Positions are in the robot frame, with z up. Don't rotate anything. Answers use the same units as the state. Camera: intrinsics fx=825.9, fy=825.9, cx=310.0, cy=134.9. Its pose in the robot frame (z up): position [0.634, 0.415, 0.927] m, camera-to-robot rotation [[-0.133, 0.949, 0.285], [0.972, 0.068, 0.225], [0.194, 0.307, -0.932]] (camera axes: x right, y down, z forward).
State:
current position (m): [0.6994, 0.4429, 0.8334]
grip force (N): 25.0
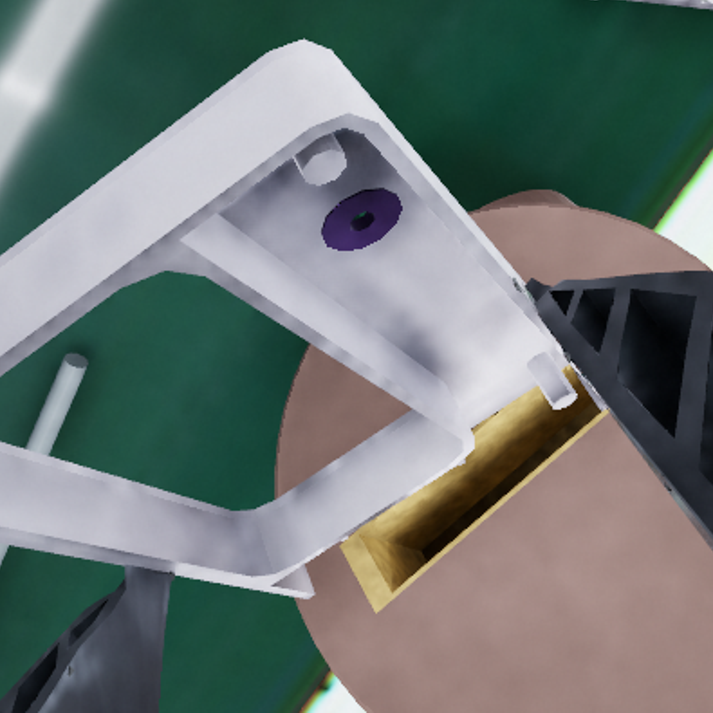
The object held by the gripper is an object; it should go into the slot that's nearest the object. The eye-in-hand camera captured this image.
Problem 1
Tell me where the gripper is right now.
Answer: [0.6994, 0.4429, 0.8334]
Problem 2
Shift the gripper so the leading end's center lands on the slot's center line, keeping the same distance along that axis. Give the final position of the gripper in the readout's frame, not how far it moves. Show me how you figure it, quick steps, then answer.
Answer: Now at [0.6994, 0.4429, 0.8334]
Move by [-0.0072, 0.0057, -0.0009]
x: 0.6994 - 0.0072 = 0.6922
y: 0.4429 + 0.0057 = 0.4486
z: 0.8334 - 0.0009 = 0.8325
Answer: [0.6922, 0.4486, 0.8325]
